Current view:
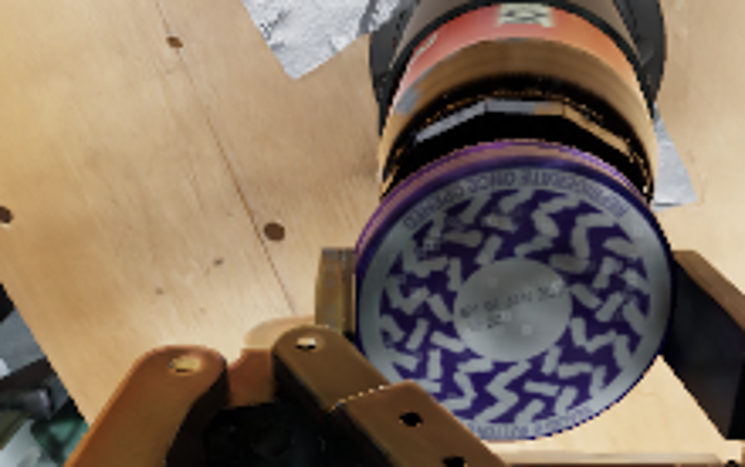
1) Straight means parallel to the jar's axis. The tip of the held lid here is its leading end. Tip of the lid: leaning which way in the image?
Left
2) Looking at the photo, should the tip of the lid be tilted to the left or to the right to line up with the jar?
To the right.
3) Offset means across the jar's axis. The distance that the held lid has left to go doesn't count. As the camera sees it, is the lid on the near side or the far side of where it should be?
the far side
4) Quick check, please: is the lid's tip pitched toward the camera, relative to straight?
No
